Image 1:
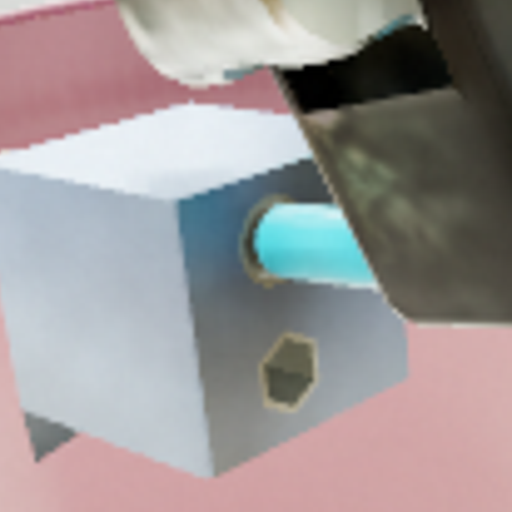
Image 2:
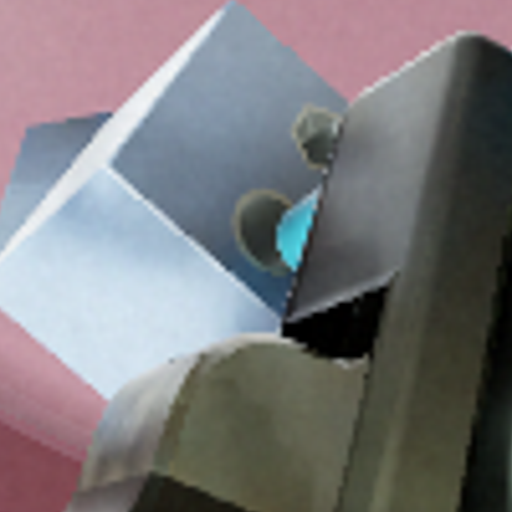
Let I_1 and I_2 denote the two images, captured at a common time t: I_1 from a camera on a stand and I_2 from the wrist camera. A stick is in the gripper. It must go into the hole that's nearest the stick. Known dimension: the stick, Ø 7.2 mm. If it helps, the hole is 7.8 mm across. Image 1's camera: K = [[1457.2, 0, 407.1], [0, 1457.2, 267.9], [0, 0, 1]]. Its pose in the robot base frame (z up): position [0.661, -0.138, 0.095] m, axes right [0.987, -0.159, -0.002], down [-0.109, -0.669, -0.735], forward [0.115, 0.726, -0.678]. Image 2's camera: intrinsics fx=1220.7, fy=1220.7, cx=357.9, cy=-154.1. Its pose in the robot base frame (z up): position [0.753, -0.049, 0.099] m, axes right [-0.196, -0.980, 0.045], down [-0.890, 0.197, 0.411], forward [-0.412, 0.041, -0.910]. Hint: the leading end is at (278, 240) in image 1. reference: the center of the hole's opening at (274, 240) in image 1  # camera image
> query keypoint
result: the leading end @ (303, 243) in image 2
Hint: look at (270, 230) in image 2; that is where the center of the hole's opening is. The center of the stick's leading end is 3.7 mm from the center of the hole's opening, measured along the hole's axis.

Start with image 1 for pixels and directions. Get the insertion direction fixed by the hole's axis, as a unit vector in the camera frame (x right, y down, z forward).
[-0.74, -0.15, 0.65]
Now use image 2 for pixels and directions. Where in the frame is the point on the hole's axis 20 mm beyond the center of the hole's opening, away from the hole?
(380, 150)
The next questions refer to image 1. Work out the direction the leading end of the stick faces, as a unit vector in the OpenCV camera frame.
[-0.75, -0.08, 0.66]
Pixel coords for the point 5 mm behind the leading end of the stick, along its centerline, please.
(314, 243)
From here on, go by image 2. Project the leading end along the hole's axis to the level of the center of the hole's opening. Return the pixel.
(284, 257)
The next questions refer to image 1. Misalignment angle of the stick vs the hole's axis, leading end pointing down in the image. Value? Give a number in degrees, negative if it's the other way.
4.1
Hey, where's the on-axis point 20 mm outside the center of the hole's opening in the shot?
(423, 271)
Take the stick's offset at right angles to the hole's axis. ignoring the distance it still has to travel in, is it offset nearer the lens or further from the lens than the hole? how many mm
nearer the lens, 3.0 mm
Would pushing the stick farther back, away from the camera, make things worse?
No
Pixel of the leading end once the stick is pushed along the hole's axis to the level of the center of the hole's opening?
(253, 234)
